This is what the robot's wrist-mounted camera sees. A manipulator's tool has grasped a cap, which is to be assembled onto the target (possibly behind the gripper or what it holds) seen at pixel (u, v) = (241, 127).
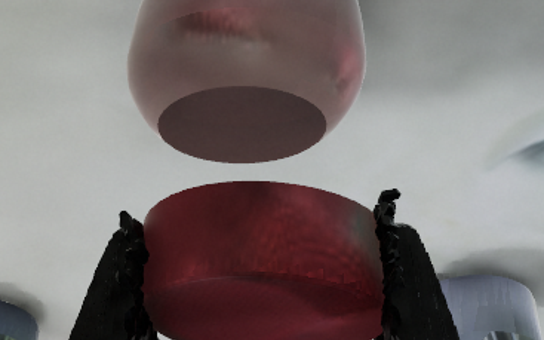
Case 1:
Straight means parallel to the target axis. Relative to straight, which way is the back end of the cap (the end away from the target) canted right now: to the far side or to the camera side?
Far side

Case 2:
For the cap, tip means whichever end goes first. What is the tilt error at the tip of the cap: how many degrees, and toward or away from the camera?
4° toward the camera

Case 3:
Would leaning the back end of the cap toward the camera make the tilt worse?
No

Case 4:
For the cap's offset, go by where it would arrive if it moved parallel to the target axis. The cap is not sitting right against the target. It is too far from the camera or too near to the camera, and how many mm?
Too near to the camera, by 5.7 mm.

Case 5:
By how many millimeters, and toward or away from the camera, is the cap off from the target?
5.7 mm toward the camera.

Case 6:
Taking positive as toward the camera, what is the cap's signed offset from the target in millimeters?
+5.7 mm

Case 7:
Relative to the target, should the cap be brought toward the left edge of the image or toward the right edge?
It should be brought toward the left edge.

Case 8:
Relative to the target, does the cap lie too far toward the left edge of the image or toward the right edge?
It lies too far toward the right edge.
